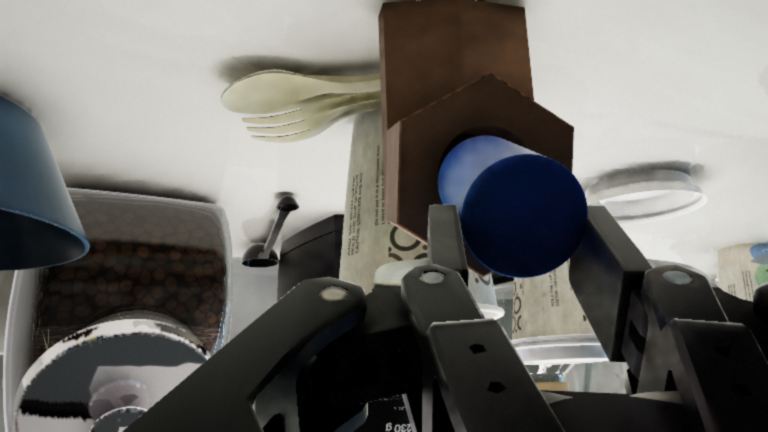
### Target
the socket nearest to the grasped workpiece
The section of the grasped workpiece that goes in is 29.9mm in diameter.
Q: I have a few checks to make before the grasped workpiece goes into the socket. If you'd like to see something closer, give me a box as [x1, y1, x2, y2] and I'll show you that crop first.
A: [350, 50, 590, 290]
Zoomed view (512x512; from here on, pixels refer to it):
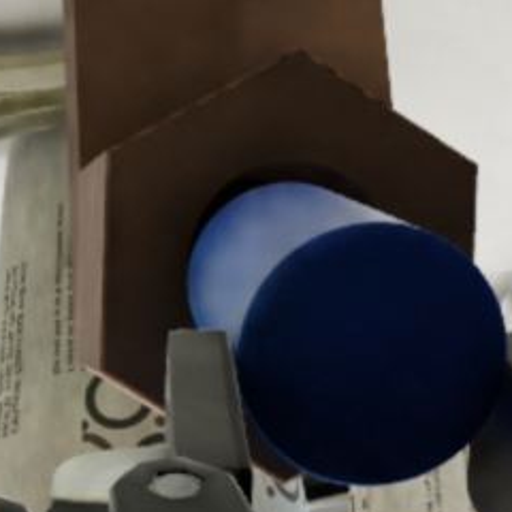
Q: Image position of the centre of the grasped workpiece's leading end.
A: (285, 281)
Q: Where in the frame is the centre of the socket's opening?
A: (292, 267)
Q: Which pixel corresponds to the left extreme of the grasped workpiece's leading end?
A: (187, 280)
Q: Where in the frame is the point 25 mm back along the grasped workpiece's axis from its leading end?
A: (315, 307)
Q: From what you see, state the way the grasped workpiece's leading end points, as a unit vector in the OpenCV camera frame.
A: [-0.01, -0.19, 0.98]
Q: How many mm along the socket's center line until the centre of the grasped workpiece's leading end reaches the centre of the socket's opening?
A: Unclear from nearly end-on: about 0 to 19 mm. A side view would help.
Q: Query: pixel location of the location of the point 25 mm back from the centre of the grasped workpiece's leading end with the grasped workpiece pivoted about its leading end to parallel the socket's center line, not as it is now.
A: (333, 279)
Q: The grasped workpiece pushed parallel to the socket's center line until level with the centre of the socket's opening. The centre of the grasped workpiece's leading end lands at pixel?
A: (277, 281)
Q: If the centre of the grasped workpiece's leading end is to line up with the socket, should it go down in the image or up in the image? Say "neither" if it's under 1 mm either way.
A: up
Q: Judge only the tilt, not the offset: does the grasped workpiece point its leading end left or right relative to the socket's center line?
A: right
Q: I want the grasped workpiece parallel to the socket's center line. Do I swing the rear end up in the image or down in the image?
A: up
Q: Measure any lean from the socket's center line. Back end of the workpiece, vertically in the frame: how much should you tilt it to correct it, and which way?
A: 9°, up
